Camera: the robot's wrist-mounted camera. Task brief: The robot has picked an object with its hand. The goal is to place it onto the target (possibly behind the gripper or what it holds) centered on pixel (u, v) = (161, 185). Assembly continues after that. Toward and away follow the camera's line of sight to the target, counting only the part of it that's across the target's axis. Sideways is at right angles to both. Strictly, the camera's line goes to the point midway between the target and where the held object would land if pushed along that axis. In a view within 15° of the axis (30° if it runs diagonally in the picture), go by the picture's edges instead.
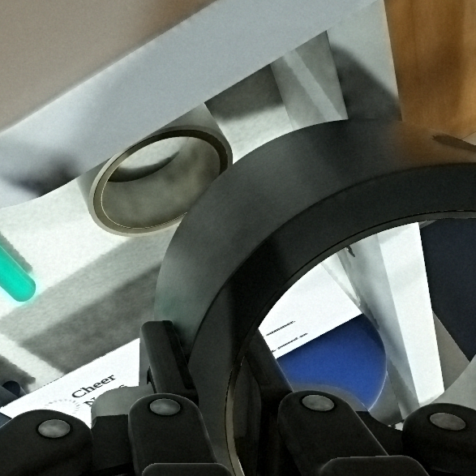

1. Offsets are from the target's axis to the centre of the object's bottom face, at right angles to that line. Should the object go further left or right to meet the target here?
left
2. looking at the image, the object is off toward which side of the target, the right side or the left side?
the right side
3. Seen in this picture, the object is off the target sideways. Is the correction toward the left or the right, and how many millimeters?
Toward the left, 27 mm
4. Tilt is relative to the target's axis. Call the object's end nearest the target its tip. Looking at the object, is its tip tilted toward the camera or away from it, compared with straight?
away
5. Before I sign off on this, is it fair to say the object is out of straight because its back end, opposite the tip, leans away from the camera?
No
